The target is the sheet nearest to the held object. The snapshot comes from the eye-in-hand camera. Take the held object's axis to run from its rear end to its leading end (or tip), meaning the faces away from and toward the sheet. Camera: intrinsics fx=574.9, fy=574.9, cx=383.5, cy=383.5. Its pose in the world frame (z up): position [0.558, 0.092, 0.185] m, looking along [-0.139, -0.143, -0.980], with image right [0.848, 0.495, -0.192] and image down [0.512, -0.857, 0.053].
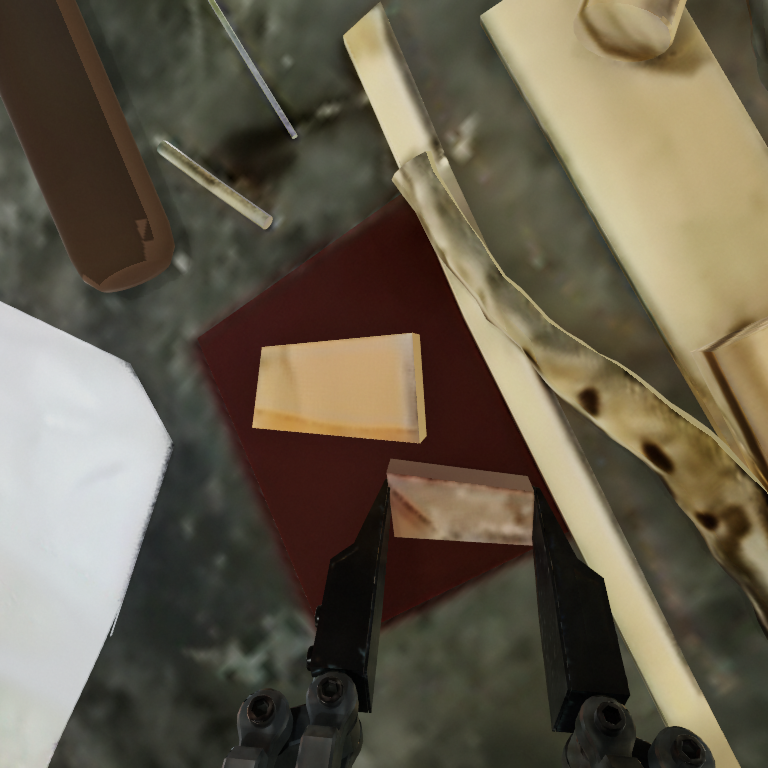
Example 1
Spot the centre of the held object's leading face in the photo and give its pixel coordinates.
[459, 492]
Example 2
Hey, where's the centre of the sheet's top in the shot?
[366, 427]
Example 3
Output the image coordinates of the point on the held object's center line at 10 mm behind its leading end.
[460, 504]
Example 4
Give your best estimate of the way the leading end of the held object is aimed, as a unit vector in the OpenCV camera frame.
[0.11, -0.17, 0.98]
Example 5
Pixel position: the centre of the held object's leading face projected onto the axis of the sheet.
[359, 431]
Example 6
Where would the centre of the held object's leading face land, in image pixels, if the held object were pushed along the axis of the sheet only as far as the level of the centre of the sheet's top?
[461, 485]
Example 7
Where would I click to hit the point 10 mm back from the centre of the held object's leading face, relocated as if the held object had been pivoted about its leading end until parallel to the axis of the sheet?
[457, 500]
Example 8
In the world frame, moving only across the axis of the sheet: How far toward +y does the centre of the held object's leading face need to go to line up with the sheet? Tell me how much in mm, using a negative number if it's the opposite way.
0
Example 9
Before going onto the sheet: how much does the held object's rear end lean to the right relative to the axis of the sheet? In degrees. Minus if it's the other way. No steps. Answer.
5.0
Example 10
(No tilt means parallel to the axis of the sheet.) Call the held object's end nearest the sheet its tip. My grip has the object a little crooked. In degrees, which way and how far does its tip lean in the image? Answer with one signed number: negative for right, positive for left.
5.0°
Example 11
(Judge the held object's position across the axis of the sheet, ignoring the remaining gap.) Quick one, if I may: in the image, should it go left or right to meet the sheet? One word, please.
left
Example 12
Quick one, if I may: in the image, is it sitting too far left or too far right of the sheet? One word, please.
right
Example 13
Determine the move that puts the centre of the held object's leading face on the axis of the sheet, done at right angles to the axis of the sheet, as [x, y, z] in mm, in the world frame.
[-35.7, -0.3, 0.0]
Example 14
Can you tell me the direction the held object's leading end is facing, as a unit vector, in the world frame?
[-0.13, 0.06, -0.99]
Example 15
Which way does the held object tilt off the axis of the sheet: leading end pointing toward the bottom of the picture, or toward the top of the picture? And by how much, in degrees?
6.7° up
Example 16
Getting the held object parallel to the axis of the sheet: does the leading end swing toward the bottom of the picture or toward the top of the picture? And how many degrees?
6.7° down
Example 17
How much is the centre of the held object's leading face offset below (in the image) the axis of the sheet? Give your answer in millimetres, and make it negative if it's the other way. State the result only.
18
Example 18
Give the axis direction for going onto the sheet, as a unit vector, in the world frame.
[0.00, 0.00, -1.00]
